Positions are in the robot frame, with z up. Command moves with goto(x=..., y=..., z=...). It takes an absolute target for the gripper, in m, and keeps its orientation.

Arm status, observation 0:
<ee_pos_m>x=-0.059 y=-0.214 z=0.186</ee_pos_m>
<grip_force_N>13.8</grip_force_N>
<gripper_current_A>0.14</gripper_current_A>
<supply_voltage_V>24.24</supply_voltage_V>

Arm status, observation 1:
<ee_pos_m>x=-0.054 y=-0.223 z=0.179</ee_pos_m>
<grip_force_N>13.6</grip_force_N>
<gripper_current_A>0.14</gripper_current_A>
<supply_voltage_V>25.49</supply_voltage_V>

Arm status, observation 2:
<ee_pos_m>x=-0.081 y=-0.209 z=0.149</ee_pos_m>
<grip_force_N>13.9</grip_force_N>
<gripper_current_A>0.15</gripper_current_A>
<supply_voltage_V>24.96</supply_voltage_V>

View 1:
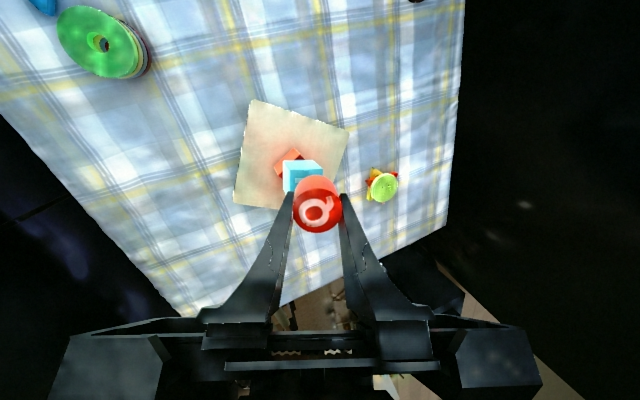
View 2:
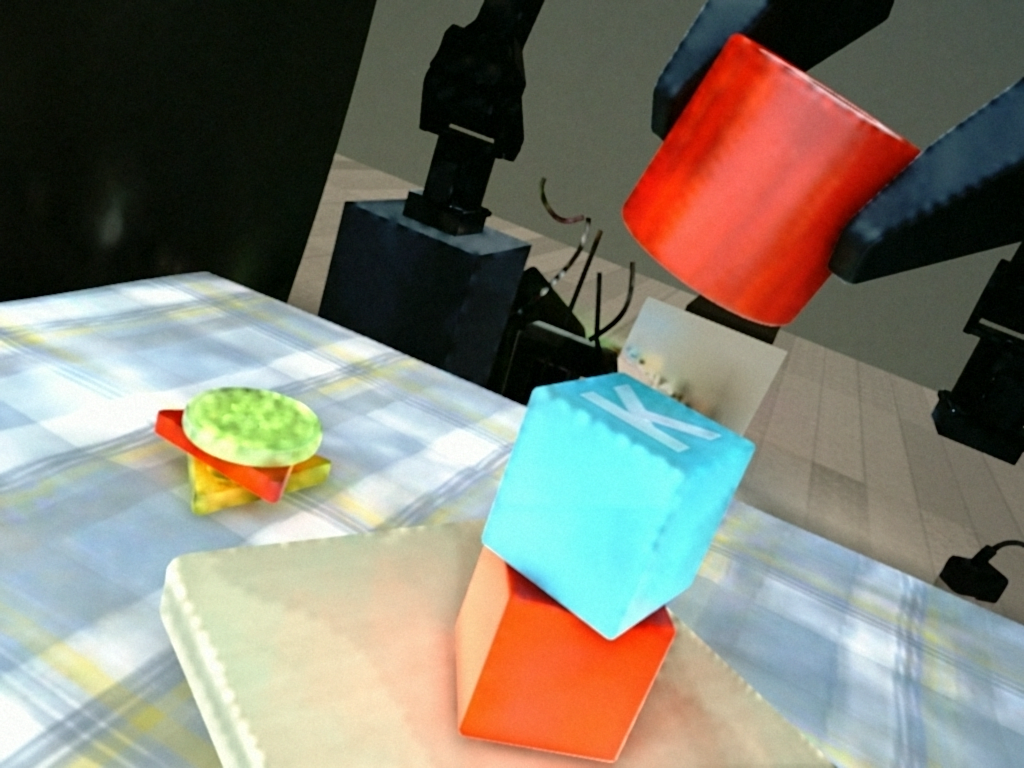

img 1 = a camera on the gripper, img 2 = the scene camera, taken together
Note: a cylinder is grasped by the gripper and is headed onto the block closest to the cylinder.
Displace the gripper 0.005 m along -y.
goto(x=-0.081, y=-0.214, z=0.149)

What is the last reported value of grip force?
13.9 N

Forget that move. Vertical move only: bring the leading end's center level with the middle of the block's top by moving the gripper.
goto(x=-0.081, y=-0.209, z=0.122)
